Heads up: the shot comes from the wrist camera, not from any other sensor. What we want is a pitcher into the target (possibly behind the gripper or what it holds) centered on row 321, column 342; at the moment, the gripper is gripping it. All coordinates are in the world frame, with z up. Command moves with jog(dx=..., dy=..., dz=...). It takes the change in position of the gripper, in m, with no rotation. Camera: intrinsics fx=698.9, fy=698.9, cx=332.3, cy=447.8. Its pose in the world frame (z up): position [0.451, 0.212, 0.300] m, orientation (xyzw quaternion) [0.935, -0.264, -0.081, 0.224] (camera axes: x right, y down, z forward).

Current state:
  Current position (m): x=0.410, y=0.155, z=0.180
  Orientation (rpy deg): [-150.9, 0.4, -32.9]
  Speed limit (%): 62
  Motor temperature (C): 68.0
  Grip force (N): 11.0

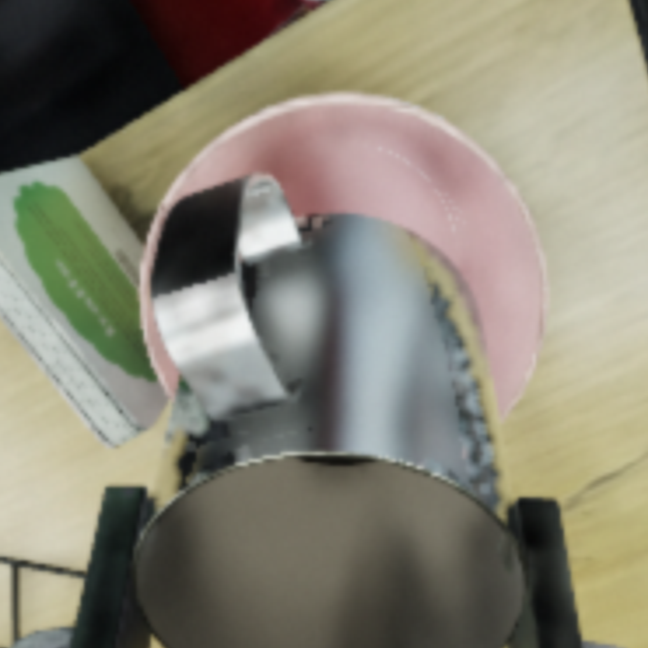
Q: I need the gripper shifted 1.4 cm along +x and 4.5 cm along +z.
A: jog(dx=0.014, dy=0.000, dz=0.045)
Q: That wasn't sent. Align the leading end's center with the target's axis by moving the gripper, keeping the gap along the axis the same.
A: jog(dx=0.000, dy=-0.001, dz=0.000)
